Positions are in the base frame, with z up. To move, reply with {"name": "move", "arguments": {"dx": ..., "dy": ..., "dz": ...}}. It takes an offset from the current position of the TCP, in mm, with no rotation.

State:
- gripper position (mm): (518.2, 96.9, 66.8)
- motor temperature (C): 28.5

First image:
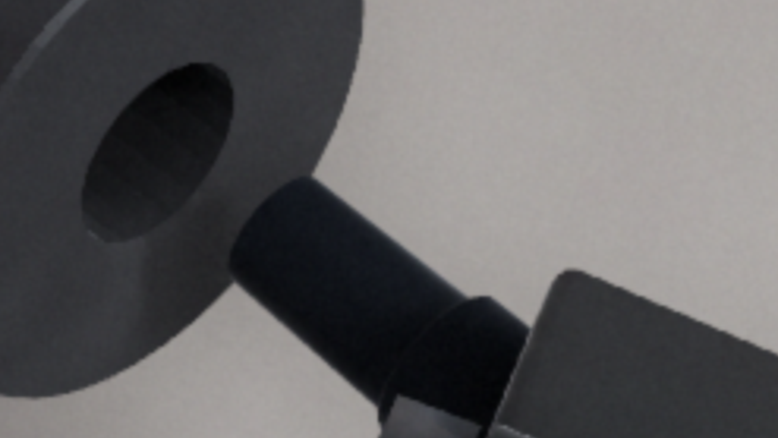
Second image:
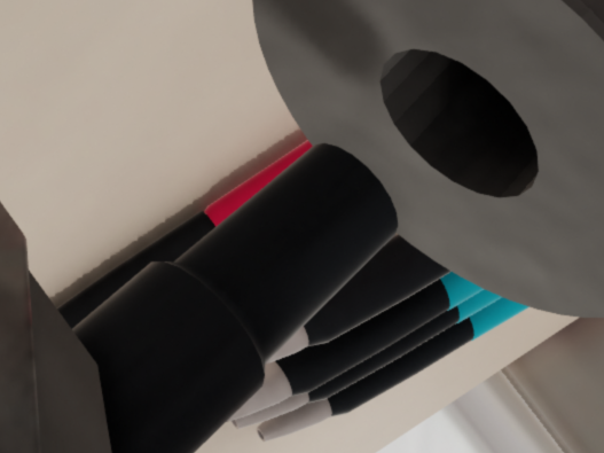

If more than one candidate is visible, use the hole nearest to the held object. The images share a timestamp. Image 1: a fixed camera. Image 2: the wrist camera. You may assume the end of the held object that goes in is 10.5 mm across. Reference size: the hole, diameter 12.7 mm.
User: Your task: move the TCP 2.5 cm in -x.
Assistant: {"name": "move", "arguments": {"dx": -25.0, "dy": 0.0, "dz": 0.0}}
